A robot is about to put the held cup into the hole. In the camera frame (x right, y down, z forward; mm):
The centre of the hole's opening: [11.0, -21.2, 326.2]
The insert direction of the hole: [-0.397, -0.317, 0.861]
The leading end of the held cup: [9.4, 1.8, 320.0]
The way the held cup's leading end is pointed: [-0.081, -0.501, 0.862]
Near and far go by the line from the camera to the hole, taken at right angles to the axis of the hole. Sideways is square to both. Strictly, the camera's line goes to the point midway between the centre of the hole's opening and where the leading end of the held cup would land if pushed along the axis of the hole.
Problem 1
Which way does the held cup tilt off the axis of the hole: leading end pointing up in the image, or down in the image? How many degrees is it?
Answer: 19 degrees up
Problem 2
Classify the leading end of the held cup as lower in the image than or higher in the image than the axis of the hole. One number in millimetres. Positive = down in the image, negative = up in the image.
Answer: 20
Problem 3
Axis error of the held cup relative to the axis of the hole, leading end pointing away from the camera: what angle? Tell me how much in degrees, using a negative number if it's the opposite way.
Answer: 9
